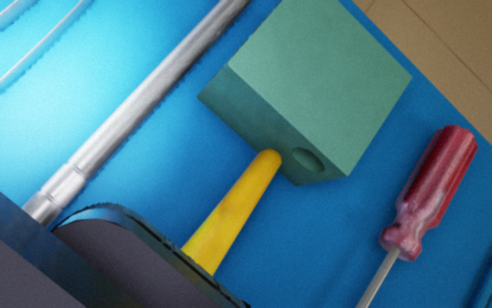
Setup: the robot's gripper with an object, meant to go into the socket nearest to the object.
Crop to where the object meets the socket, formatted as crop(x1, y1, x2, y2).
crop(200, 120, 340, 260)
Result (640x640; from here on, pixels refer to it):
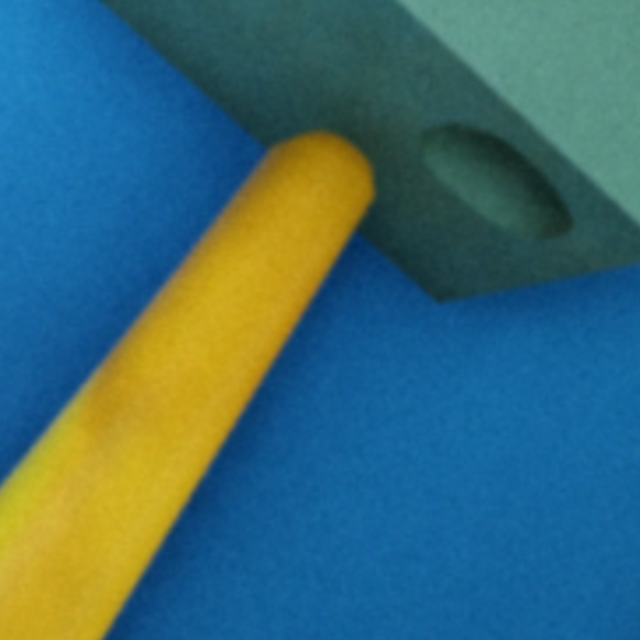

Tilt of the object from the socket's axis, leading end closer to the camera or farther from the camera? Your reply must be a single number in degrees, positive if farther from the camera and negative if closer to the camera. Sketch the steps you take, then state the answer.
Leading end at (338, 155)
30 mm back along its center line: (68, 516)
If it were straight, that would be at (67, 518)
The difference has a component of 1.7 px closer to the camera
At about 3.04 px/mm, that's 1.7 / 3.04 = 0.6 mm
Its tail end leans asin(0.6 / 30) = 1° that way, so its leading end points farther from the camera
Answer: 1

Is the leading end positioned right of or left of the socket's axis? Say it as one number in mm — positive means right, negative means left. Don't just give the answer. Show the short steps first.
Leading end at (338, 155), socket at (493, 181)
Gap along the axis ≈ 1.1 mm
Pushed straight in, it lands at (347, 143)
Its miss has a component of 140.9 px left
Scale that way ≈ 15.61 px/mm
Offset = 140.9 / 15.61 = 9.0 mm
Answer: -9.0

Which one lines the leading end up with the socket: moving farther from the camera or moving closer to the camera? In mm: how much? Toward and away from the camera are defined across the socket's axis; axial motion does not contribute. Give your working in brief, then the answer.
Leading end at (338, 155), socket at (493, 181)
Gap along the axis ≈ 1.1 mm
Pushed straight in, it lands at (347, 143)
Its miss has a component of 54.7 px farther from the camera
Scale that way ≈ 6.32 px/mm
Offset = 54.7 / 6.32 = 8.7 mm
Answer: 8.7 mm closer
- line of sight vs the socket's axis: 65 degrees
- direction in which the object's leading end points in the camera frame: [0.57, -0.73, 0.37]
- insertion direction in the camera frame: [0.57, -0.74, 0.35]
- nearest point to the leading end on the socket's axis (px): (484, 194)
